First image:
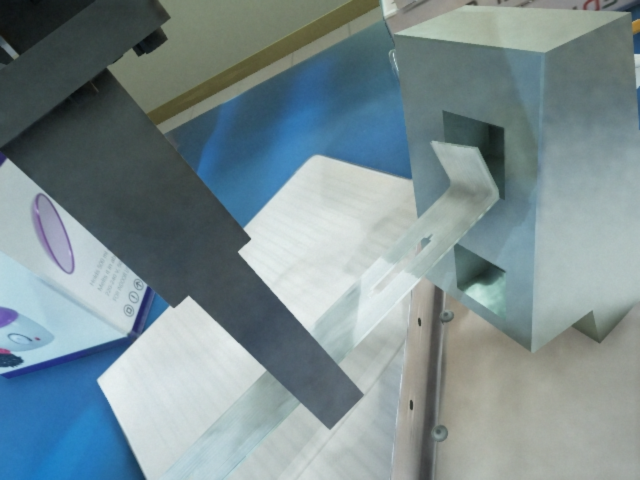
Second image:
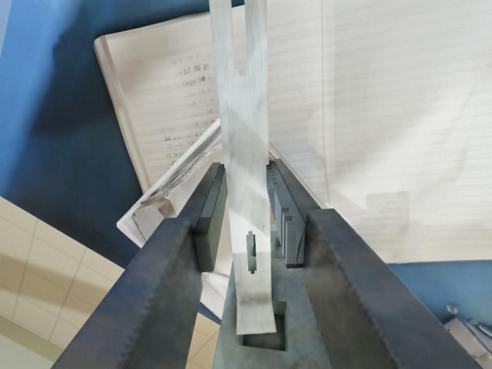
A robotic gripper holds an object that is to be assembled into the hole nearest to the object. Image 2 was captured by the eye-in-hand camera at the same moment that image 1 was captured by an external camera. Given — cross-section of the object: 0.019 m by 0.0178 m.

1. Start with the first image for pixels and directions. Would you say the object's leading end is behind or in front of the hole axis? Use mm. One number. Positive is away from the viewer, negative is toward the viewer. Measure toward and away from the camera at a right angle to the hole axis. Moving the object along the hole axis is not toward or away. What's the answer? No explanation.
-4

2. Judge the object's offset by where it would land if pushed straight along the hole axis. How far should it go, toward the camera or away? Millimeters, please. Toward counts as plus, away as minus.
-4 mm

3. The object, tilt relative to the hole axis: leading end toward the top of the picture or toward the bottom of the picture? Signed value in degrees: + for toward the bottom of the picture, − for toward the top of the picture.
-16

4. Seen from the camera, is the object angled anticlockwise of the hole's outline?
Yes

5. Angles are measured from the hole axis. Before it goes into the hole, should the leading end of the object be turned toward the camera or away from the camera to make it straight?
away

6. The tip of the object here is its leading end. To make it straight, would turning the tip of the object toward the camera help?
No

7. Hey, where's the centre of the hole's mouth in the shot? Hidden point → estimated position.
[472, 154]

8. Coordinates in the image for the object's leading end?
[465, 167]

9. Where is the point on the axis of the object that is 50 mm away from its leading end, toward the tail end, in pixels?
[343, 289]

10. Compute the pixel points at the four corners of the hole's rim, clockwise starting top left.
[442, 110], [504, 127], [504, 200], [447, 175]

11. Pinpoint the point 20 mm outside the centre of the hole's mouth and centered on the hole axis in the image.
[421, 181]

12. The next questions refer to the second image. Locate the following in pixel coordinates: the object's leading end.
[255, 316]

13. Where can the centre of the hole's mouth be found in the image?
[264, 321]

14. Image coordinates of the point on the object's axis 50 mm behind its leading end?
[250, 232]

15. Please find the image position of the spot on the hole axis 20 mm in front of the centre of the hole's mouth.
[264, 305]

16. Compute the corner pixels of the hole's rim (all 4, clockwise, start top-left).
[244, 297], [286, 301], [288, 351], [238, 344]

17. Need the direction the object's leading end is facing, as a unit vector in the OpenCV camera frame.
[0.05, 0.94, 0.35]

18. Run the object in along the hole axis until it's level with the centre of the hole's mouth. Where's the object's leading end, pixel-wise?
[255, 321]

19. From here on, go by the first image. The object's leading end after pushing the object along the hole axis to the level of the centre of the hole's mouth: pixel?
[484, 157]

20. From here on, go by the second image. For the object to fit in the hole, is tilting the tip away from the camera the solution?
Yes

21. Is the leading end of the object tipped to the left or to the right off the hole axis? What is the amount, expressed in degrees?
right, 1 degree
